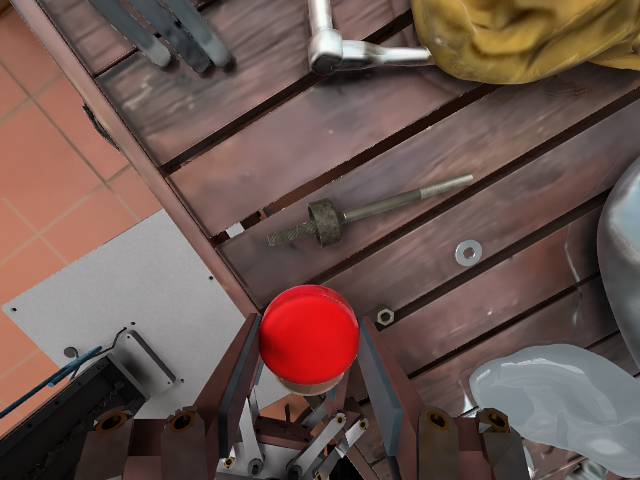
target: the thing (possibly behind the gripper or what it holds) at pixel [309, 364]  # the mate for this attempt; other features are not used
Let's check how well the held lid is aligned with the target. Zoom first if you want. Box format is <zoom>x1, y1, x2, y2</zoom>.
<zoom>230, 210, 480, 460</zoom>
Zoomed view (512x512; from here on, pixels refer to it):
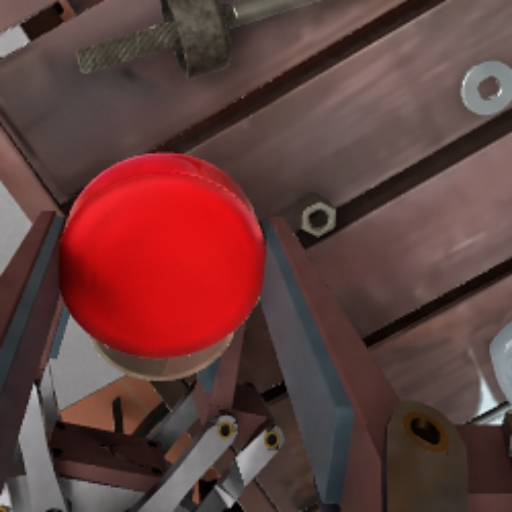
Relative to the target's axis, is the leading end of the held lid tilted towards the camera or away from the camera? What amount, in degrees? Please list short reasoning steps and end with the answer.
If it were straight, the held lid would be seen about 32° from end-on
It's seen about 33° from end-on
Its tail end leans 33 - 32 = 1° away from the camera, so its leading end points towards the camera
Answer: 1° towards
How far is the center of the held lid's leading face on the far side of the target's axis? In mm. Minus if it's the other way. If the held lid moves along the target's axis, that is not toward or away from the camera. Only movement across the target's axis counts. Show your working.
Leading end at [162, 242], target at [163, 316]
Gap along the axis ≈ 12.3 mm
Pushed straight on, it lands at [161, 220]
Its miss has a component of 96.2 px towards the camera
Scale that way ≈ 2.76 px/mm
Offset = 96.2 / 2.76 = 34.9 mm
Answer: -34.9
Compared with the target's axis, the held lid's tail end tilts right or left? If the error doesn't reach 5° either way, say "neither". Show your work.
Leading end at [162, 242]
10 mm back along its center line: [163, 264]
If it were straight, that would be at [163, 264]
The difference has a component of 0.3 px left
At about 3.72 px/mm, that's 0.3 / 3.72 = 0.1 mm
Its tail end leans asin(0.1 / 10) = 1° that way, so its leading end points right
Answer: neither
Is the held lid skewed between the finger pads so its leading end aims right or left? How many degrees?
0°
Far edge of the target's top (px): [165, 381]
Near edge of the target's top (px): [160, 246]
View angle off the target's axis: 40°
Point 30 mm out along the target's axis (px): [165, 398]
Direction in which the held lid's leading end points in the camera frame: [-0.06, -0.21, 0.98]
